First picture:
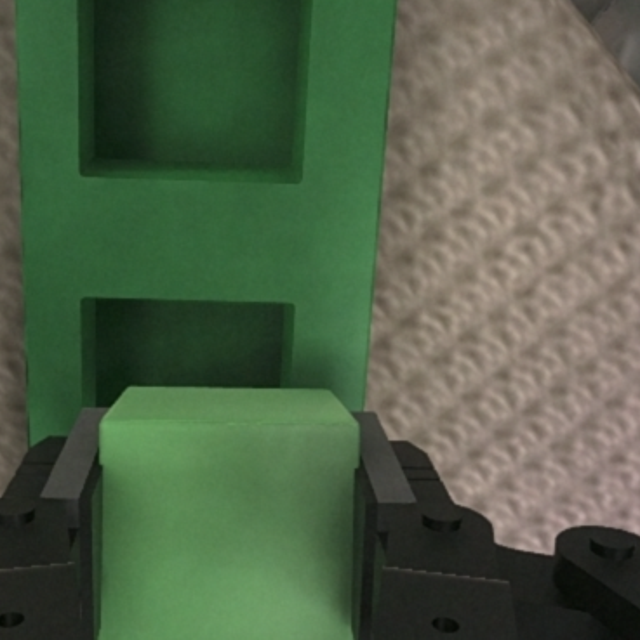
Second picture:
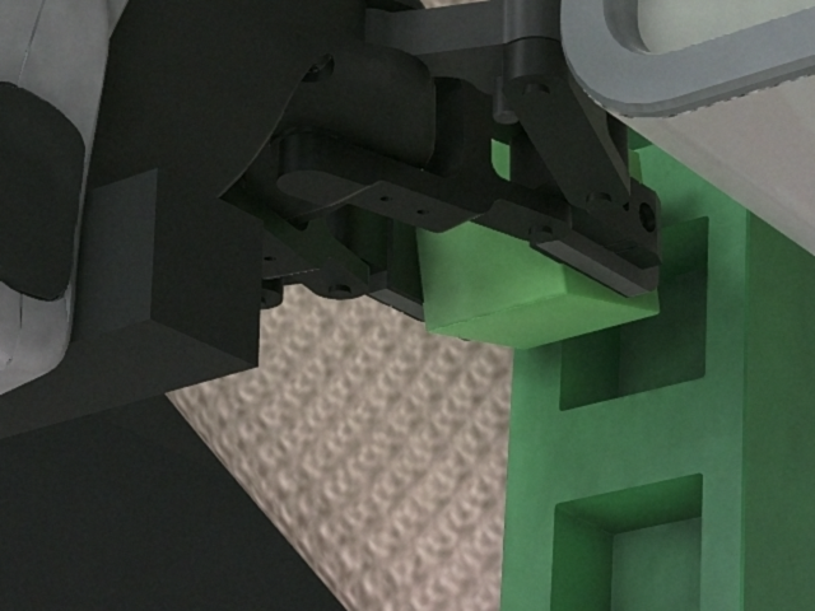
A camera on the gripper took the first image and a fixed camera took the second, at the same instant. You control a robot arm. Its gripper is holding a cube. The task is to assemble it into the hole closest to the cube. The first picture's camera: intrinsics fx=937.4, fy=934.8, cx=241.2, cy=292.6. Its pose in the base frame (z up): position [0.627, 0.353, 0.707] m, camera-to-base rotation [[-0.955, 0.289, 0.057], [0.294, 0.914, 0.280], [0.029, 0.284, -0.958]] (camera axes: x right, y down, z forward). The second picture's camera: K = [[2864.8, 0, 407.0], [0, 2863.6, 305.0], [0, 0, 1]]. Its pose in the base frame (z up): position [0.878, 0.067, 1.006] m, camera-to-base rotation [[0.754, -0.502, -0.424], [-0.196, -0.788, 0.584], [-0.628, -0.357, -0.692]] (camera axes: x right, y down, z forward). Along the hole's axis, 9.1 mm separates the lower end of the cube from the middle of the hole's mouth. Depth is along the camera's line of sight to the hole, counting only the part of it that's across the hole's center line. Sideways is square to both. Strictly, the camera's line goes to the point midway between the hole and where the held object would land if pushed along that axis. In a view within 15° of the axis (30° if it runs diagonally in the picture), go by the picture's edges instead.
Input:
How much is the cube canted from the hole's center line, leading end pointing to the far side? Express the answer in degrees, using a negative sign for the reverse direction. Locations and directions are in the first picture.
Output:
15

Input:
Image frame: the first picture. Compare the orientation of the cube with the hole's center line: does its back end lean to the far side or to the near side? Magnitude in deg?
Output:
15° to the near side

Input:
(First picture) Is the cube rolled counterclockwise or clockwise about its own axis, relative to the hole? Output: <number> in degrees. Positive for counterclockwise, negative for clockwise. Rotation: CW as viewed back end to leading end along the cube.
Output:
1

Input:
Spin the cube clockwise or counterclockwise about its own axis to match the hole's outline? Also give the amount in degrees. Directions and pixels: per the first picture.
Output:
1° clockwise

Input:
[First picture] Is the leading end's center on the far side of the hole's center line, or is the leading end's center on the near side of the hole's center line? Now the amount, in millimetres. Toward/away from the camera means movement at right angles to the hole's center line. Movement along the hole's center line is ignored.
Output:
13 mm to the far side

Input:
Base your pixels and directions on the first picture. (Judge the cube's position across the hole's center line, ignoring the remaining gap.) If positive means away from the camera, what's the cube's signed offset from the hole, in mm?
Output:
+13 mm
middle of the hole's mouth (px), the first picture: (186, 399)
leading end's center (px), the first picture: (227, 488)
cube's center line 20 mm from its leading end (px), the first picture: (227, 519)
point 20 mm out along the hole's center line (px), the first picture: (182, 447)
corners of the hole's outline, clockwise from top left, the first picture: (80, 296), (295, 303), (284, 494), (82, 490)
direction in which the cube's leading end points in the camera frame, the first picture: [-0.02, -0.03, 1.00]
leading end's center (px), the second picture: (581, 251)
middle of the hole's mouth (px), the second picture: (633, 314)
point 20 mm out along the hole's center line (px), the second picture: (579, 280)
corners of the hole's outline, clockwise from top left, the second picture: (566, 254), (708, 214), (705, 377), (559, 412)
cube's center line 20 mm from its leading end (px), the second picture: (528, 239)
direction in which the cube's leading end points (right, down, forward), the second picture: [0.61, 0.11, 0.79]
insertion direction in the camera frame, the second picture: [0.63, 0.36, 0.69]
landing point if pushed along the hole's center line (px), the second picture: (606, 267)
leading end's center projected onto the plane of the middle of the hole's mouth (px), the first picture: (226, 465)

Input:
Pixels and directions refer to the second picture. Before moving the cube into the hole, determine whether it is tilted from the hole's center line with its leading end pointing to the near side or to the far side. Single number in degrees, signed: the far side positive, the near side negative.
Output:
10

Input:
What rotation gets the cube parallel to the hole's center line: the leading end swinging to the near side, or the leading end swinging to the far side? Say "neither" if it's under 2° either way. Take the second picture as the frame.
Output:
near side

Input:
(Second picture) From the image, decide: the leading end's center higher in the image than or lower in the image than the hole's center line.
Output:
higher
